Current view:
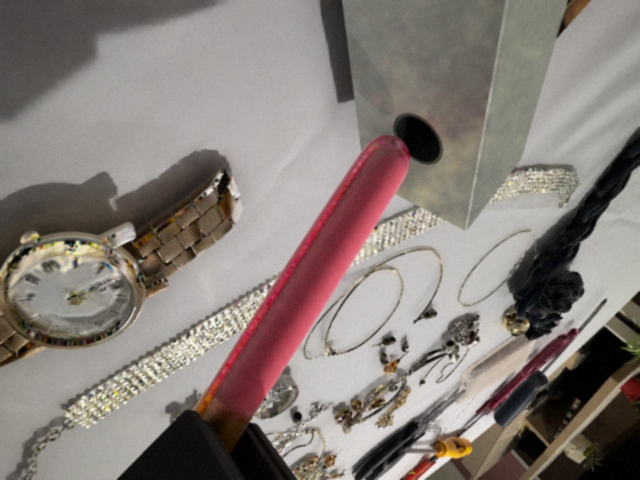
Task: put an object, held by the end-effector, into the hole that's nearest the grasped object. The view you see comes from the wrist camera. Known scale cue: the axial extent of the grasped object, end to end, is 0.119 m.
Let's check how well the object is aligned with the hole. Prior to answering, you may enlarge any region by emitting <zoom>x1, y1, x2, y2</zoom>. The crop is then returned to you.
<zoom>250, 60, 510, 320</zoom>
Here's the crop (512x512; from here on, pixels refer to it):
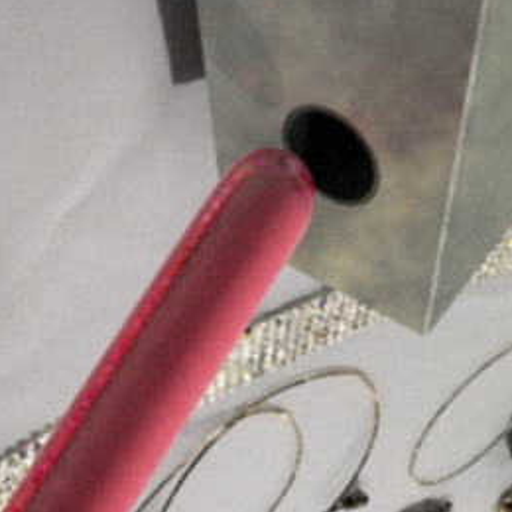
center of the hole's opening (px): (329, 157)
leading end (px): (292, 159)
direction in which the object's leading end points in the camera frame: [0.54, -0.82, 0.19]
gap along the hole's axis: 4 mm
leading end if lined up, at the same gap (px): (312, 177)
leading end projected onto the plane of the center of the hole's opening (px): (310, 139)
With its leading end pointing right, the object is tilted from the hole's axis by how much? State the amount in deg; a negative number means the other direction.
-8
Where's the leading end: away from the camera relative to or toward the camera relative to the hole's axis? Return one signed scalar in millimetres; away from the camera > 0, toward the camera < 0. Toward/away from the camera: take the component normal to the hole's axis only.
0
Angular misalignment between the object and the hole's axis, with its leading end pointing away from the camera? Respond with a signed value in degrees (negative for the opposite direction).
-8
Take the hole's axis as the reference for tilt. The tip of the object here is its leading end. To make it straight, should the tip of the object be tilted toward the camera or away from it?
The tip should be tilted 8° away from the camera.
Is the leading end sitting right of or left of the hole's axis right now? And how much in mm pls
left, 3 mm
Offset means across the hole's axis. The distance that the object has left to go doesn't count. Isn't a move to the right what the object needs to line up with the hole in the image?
Yes
